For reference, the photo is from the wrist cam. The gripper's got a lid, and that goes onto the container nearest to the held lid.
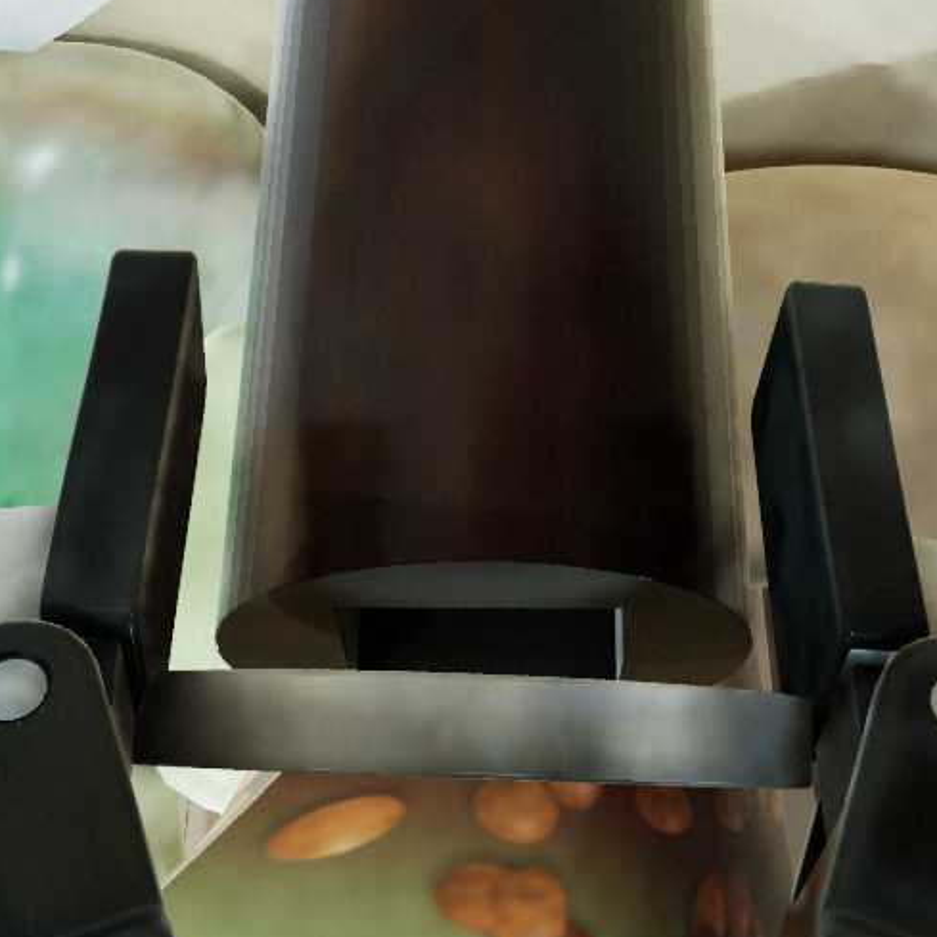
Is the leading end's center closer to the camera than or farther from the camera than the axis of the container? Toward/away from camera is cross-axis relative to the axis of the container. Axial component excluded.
Closer
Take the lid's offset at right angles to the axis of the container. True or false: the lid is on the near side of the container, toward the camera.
True
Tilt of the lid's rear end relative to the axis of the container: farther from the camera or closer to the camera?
Farther
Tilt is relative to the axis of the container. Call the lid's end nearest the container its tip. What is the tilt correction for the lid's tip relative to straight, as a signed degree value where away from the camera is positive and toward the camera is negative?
+14°
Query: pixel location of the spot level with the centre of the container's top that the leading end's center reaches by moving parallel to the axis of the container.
(480, 562)
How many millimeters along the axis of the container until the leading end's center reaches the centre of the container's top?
11.3 mm
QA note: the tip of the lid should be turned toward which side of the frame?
Left
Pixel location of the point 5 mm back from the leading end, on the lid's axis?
(474, 751)
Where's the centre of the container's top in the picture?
(485, 653)
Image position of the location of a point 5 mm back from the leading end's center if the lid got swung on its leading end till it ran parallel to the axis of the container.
(476, 749)
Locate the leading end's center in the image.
(477, 690)
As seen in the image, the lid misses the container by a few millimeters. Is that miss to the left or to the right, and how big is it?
To the left, 0.7 mm
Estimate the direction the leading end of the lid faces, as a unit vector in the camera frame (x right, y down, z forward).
[0.03, -0.96, 0.29]
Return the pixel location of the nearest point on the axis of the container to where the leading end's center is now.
(483, 766)
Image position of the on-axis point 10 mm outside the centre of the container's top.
(483, 753)
